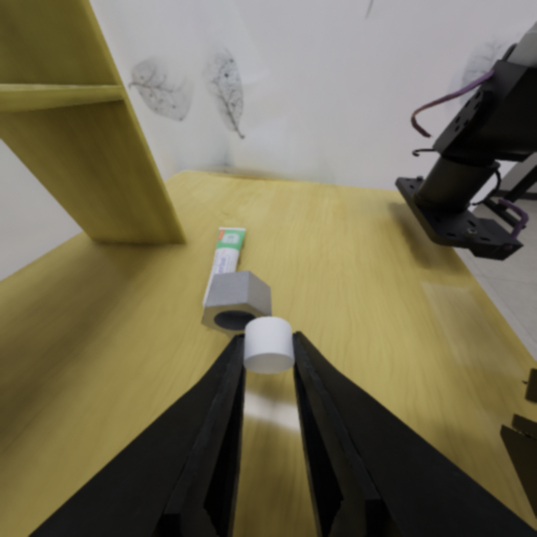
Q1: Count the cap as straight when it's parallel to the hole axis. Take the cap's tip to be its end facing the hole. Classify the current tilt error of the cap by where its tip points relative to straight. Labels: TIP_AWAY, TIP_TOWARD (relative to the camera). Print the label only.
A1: TIP_AWAY

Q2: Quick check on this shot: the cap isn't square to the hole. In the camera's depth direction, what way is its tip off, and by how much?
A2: Away from the camera, 7°

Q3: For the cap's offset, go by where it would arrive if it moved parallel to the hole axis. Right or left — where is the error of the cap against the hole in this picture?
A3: Right

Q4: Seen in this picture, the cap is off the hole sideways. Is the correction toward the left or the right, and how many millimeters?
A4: Toward the left, 19.0 mm

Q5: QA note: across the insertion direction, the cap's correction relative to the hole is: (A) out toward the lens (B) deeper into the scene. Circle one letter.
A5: B

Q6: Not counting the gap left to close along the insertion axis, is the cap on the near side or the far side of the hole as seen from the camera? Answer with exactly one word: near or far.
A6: near
